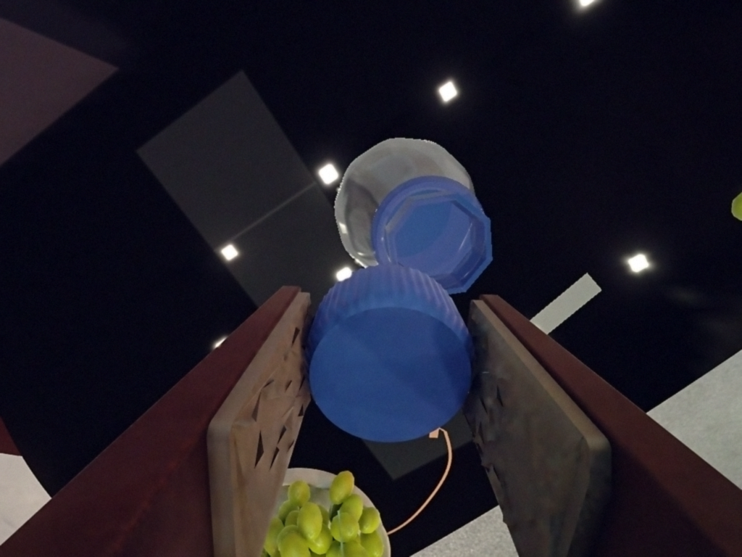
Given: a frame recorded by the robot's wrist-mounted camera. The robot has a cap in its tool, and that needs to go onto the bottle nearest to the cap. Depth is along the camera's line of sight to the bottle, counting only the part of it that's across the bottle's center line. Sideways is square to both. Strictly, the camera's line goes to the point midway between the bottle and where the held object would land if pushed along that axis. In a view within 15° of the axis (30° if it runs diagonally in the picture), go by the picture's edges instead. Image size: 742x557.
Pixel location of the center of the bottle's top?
(440, 247)

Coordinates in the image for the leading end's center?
(386, 332)

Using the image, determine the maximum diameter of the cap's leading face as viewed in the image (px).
145

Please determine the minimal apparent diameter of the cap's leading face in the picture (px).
127

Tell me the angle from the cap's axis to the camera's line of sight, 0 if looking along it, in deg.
29.6

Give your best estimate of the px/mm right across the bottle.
4.4

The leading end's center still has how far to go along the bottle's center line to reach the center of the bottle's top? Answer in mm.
11.9 mm

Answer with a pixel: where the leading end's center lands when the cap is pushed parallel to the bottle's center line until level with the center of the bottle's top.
(383, 311)

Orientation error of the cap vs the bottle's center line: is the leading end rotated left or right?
right

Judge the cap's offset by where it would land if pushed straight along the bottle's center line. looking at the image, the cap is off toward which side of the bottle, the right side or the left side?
the left side

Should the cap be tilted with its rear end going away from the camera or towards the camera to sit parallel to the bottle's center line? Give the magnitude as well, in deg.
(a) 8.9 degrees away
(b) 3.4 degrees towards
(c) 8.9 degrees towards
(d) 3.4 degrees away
b

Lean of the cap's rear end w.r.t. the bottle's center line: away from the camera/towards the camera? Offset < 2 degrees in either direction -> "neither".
away

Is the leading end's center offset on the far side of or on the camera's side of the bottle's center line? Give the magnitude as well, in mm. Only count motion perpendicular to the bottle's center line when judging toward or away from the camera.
9.0 mm to the far side

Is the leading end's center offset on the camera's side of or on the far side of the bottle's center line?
far side

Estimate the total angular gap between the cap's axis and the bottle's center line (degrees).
4.3
